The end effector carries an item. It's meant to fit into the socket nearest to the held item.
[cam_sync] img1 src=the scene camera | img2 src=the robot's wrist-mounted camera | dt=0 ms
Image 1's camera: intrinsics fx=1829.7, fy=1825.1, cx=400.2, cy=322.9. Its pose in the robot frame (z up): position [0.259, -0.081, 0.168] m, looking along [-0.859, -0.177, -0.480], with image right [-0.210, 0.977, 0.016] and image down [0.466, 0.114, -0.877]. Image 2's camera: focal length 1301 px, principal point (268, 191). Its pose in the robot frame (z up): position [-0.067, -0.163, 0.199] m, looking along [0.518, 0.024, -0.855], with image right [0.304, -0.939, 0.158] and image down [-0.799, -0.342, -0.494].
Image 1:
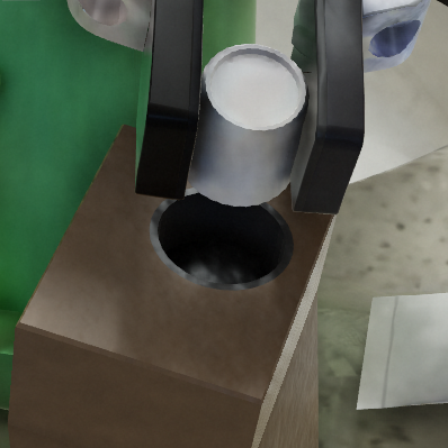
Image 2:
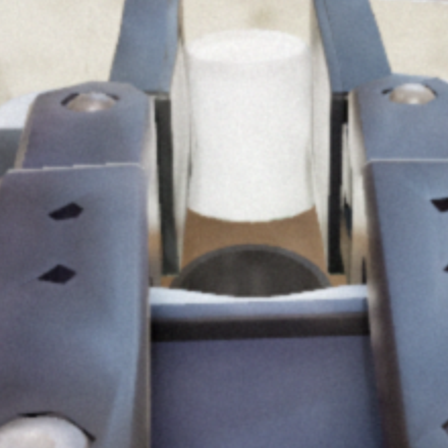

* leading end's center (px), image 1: (235, 155)
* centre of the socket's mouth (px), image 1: (222, 236)
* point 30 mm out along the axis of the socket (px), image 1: (249, 96)
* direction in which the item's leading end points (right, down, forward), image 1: [-0.22, 0.41, 0.88]
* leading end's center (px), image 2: (251, 194)
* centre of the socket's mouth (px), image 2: (250, 299)
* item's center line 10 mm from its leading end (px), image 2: (249, 120)
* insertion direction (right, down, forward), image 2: [0.01, 0.77, 0.63]
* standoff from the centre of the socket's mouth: 1.81 cm
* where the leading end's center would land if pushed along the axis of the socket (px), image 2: (253, 298)
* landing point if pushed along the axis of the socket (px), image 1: (219, 237)

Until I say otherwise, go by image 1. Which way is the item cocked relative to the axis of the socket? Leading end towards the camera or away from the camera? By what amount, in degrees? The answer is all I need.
16 degrees away

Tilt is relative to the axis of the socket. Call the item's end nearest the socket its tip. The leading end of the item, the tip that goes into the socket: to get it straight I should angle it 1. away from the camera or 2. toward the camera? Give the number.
2

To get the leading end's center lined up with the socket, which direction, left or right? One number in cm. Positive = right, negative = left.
0.03

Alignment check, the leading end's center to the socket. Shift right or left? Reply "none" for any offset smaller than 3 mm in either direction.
none

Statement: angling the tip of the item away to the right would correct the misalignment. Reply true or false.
true

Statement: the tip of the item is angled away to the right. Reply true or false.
false

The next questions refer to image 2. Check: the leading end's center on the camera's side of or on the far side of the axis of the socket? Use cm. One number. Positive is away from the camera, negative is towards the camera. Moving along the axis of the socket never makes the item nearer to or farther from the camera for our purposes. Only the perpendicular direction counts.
0.02
